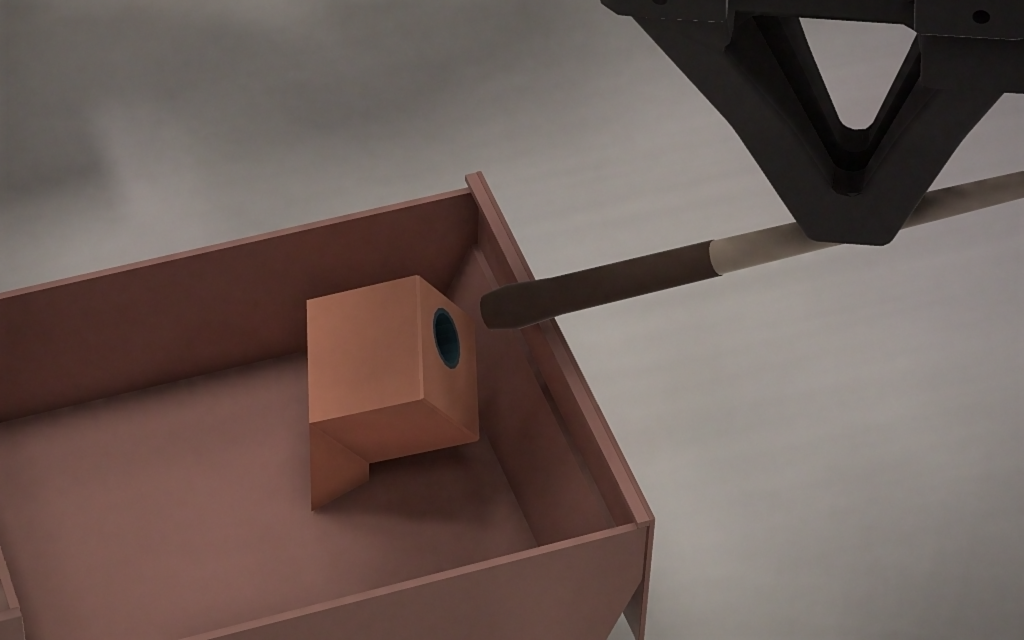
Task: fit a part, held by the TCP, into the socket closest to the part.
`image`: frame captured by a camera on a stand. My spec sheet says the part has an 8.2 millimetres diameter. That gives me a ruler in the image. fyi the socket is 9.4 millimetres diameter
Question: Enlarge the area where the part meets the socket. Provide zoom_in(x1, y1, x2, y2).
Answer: zoom_in(400, 200, 710, 510)
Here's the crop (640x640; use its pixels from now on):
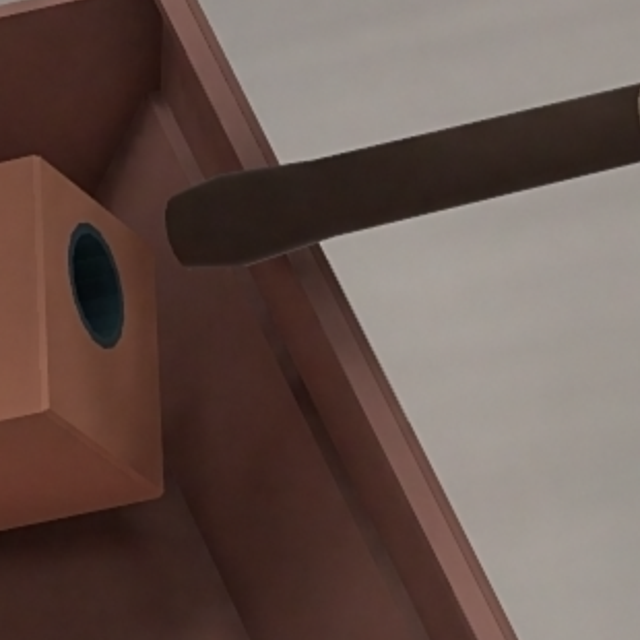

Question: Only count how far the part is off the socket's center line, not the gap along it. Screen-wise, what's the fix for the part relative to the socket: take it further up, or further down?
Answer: Take it further down on the screen.

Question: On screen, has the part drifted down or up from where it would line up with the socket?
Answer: Up

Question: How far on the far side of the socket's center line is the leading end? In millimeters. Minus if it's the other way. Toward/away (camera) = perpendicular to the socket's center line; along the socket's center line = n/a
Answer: -0.7

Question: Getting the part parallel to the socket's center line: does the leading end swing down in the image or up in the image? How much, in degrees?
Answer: up, 1 degree

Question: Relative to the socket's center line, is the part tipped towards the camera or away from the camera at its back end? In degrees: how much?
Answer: towards, 4 degrees

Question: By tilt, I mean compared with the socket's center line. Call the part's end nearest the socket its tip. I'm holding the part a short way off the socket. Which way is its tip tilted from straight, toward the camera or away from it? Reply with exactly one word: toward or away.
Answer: away

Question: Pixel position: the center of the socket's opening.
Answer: (96, 285)

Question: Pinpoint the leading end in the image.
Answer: (184, 231)

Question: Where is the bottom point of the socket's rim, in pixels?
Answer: (108, 338)

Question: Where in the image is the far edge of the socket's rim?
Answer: (116, 280)

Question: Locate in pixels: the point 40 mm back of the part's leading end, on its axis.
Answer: (595, 133)

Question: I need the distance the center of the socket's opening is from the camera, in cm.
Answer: 59.1 cm

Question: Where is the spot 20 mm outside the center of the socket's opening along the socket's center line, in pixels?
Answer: (303, 239)

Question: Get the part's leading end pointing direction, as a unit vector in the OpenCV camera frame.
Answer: [-0.88, 0.21, 0.43]

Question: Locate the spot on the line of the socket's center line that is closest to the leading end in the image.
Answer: (194, 264)
